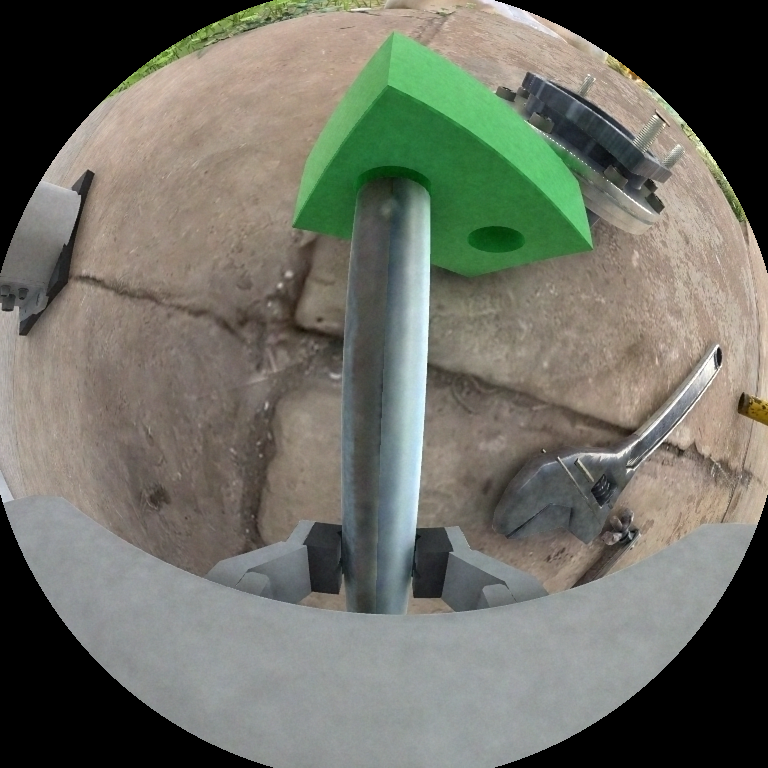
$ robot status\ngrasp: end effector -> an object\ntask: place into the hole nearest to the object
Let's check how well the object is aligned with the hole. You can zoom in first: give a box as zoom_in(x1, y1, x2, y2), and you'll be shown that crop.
zoom_in(210, 120, 600, 510)
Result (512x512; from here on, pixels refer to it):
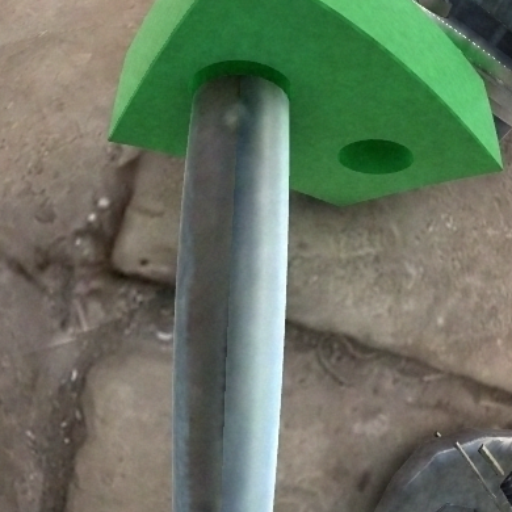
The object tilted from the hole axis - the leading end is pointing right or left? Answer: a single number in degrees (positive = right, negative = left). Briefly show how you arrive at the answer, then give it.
Leading end at (240, 101)
50 mm back along its center line: (233, 320)
If it were straight, that would be at (229, 319)
The difference has a component of 4.0 px right
At about 5.09 px/mm, that's 4.0 / 5.09 = 0.8 mm
Its rear end leans asin(0.8 / 50) = 1° that way, so its leading end points left
Answer: -1
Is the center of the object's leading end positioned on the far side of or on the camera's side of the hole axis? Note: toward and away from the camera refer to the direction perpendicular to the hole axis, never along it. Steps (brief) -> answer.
Leading end at (240, 101), hole at (240, 92)
Gap along the axis ≈ 0.7 mm
Pushed straight in, it lands at (241, 99)
Its miss has a component of 6.6 px away from the camera
Scale that way ≈ 2.47 px/mm
Offset = 6.6 / 2.47 = 2.7 mm
Answer: far side
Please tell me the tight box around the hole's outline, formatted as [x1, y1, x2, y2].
[188, 60, 293, 118]
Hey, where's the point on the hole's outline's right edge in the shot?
(293, 96)
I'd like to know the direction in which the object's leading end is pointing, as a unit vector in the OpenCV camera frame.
[0.04, -1.00, -0.05]
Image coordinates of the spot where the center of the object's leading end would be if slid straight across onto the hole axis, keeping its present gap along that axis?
(240, 94)
